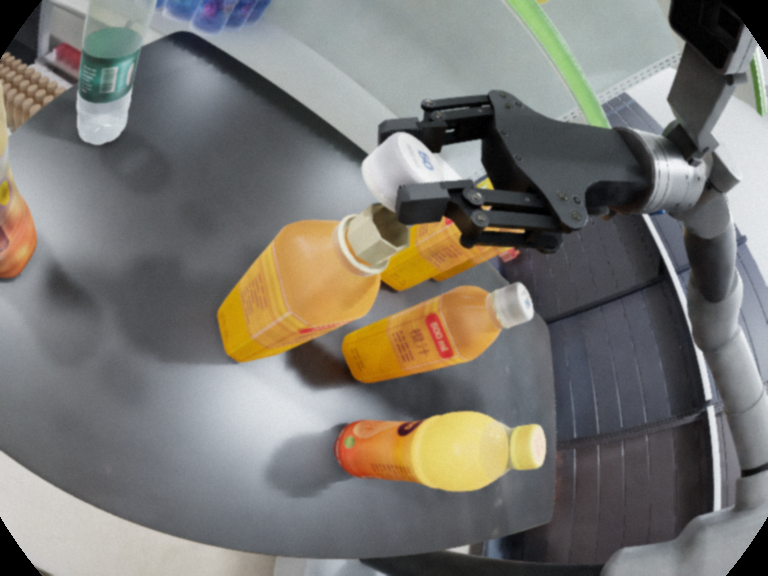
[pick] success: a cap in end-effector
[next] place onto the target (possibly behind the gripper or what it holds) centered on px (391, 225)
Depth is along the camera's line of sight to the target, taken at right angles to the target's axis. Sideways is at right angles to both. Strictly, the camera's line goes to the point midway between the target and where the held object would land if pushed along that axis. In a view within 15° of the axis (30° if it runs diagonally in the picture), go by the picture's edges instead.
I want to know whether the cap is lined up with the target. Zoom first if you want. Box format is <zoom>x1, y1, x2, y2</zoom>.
<zoom>270, 120, 460, 310</zoom>
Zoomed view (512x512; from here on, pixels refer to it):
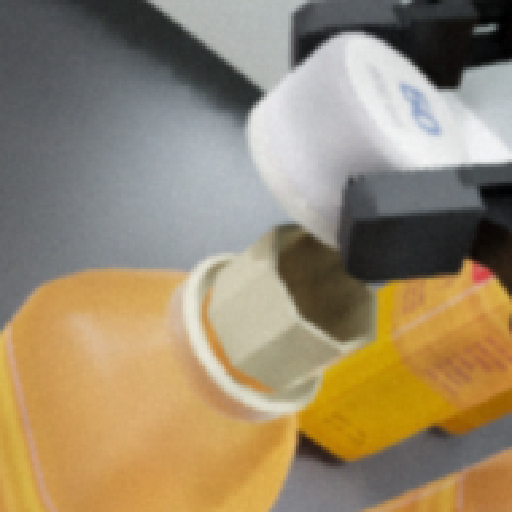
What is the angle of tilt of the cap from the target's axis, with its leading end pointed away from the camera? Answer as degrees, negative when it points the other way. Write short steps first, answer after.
If it were straight, the cap would be seen about 60° from end-on
It's seen about 60° from end-on
Its rear end leans 60 - 60 = 0°
Final answer: 0
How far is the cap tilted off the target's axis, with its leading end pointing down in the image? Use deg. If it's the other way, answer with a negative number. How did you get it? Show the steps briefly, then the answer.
Leading end at [321, 173]
20 mm back along its center line: [405, 107]
If it were straight, that would be at [406, 108]
The difference has a component of 1.3 px up in the image
At about 6.27 px/mm, that's 1.3 / 6.27 = 0.2 mm
Its rear end leans asin(0.2 / 20) = 1° that way, so its leading end points down in the image
Final answer: 1
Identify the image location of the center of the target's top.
[326, 283]
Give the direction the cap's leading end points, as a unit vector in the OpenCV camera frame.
[-0.66, 0.35, 0.67]
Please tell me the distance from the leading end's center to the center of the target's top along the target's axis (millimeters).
9.4 mm
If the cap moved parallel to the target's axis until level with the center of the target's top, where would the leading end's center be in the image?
[285, 202]
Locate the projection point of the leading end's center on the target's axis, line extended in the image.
[365, 257]
